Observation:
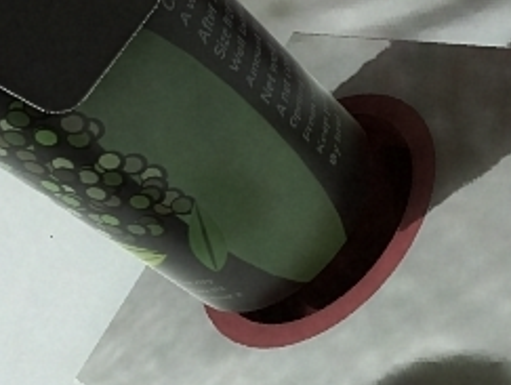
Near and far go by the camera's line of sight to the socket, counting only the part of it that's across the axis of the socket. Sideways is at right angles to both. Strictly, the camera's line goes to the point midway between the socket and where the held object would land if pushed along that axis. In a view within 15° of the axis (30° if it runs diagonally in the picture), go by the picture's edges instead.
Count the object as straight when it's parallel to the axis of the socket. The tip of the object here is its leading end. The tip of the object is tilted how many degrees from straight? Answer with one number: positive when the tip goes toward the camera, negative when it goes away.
-2°

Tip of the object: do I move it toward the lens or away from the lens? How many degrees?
Toward the lens, 2°

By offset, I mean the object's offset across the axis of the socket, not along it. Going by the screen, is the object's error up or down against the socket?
The error is down on the screen.

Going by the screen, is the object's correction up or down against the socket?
The correction is up on the screen.

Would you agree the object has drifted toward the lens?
No
